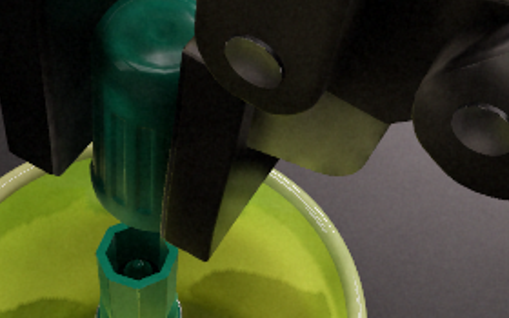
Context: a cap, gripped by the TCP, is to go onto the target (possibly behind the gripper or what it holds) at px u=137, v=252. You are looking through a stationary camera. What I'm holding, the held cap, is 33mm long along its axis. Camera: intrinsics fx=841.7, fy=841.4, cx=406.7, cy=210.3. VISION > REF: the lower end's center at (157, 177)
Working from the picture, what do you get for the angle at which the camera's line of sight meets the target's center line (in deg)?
24 deg
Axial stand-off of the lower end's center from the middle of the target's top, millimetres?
25.3 mm
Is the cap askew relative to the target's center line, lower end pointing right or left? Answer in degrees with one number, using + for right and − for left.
0
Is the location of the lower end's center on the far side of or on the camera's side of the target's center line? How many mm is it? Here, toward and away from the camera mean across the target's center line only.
Far side, 0.2 mm
